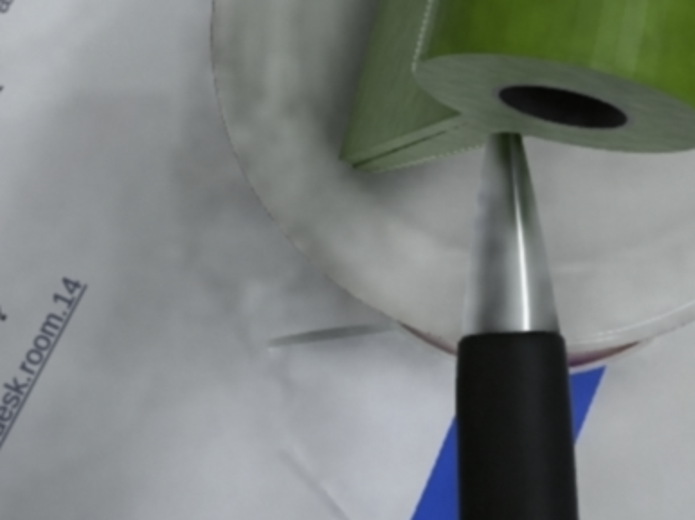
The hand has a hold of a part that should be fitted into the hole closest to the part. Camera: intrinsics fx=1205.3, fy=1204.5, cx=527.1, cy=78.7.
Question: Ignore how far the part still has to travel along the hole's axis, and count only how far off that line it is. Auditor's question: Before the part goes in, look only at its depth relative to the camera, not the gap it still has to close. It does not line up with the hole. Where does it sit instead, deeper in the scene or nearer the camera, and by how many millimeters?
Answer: Deeper in the scene, 9.3 mm
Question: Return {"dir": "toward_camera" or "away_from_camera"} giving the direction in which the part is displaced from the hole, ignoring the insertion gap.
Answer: {"dir": "away_from_camera"}
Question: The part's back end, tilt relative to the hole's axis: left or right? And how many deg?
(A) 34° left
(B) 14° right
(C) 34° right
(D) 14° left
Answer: B
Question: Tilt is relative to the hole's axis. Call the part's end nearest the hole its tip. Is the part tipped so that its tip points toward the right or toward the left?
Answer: Its tip points toward the left.
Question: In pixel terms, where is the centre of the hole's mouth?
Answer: [562, 107]
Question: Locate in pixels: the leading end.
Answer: [503, 135]
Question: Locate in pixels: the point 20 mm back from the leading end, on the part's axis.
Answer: [512, 346]
